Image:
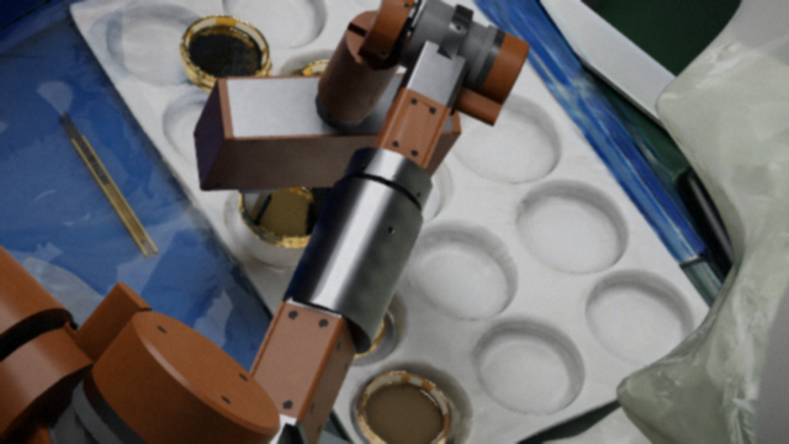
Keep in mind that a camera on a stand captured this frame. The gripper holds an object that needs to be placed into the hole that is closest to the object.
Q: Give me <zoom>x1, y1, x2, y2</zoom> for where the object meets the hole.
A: <zoom>180, 130, 410, 360</zoom>
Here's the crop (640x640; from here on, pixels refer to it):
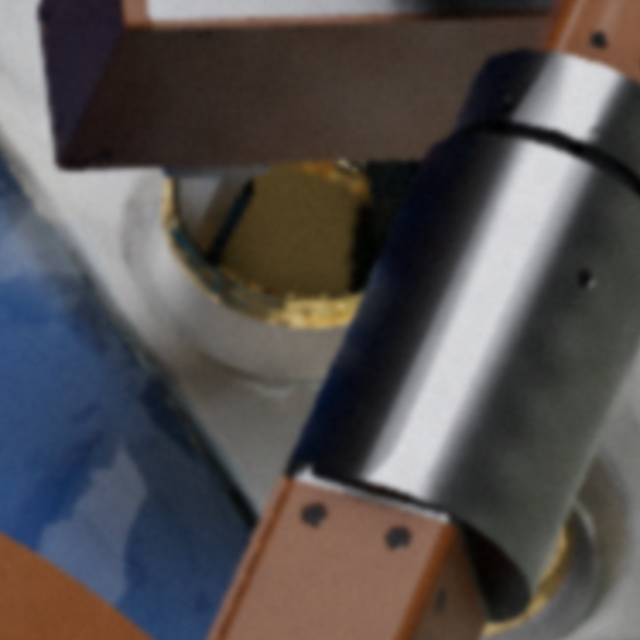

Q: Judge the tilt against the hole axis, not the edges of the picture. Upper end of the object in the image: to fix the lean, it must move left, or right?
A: right

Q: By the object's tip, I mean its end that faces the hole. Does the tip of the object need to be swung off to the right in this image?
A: No.

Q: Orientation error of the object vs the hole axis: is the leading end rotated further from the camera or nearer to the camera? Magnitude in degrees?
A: Nearer, 3.3°

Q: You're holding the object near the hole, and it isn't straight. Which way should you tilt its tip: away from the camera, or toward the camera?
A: away

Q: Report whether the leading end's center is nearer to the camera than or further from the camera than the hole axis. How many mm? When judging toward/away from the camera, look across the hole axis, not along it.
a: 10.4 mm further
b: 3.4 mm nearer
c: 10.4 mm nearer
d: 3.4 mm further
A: c

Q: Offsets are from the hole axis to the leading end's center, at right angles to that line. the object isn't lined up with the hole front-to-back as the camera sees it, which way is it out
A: forward, toward the camera
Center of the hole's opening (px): (283, 245)
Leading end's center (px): (290, 233)
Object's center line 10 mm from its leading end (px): (296, 207)
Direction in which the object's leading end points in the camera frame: [-0.18, 0.66, 0.73]
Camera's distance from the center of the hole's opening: 187.8 cm
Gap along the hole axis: 18.3 mm
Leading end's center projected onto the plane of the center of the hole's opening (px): (276, 276)
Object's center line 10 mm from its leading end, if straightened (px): (298, 209)
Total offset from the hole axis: 10.4 mm
